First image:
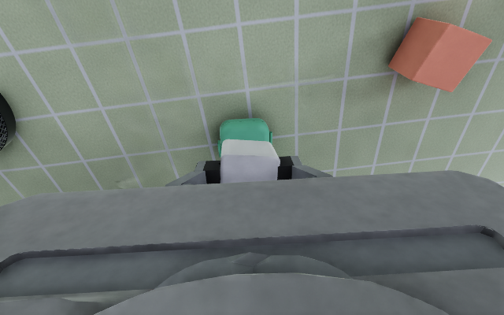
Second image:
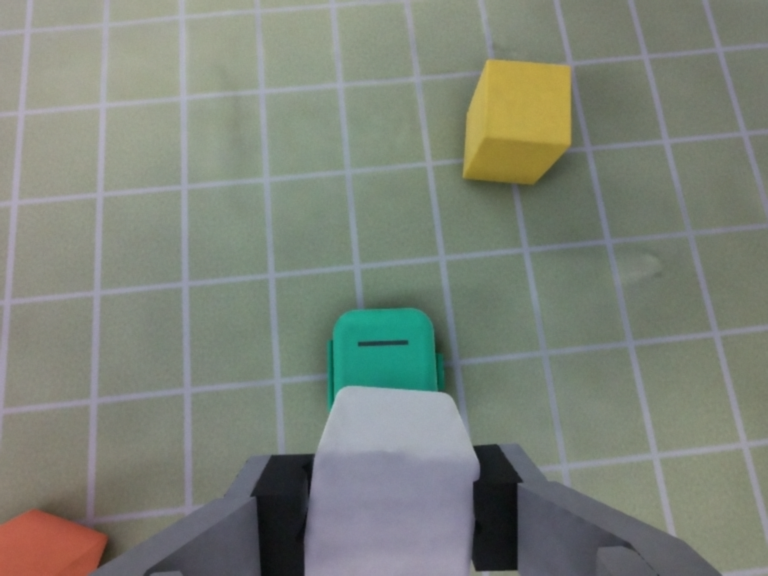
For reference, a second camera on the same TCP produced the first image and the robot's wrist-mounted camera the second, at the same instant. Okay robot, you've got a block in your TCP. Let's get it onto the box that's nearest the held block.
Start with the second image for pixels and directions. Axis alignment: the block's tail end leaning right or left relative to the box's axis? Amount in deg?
Right, 2°
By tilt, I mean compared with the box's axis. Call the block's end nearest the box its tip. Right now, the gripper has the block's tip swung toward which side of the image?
Left
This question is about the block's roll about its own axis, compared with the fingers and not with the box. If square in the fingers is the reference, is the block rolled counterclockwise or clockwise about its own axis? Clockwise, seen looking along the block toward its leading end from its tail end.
Clockwise
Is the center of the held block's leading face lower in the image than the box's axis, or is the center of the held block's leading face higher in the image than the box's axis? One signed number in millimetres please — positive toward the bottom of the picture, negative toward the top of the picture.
16.0
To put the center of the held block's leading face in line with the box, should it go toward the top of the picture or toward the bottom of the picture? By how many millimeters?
Up, 16.0 mm
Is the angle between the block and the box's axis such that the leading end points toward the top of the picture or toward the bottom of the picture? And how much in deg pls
Up, 11°
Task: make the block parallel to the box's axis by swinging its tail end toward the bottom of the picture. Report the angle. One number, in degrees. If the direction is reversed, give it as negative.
-11
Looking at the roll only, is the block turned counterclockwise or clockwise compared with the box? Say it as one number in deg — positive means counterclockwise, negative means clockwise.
-7
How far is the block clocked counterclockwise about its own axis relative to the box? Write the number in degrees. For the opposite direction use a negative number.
-7
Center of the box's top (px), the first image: (246, 153)
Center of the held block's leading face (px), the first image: (245, 161)
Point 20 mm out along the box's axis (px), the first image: (247, 168)
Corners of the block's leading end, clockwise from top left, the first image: (222, 137), (272, 141), (267, 182), (221, 180)
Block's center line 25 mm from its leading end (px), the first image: (246, 179)
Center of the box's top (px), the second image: (384, 376)
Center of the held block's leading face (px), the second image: (390, 445)
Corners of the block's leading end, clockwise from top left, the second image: (336, 382), (454, 392), (443, 506), (325, 498)
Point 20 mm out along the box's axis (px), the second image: (385, 381)
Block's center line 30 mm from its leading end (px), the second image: (399, 518)
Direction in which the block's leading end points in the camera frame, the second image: [-0.04, -0.03, 1.00]
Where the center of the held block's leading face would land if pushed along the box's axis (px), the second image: (388, 421)
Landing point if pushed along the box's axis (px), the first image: (244, 136)
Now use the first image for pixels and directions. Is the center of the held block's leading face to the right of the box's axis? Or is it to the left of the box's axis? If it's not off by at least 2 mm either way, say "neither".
neither
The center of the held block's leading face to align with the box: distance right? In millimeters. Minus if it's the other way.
0.7
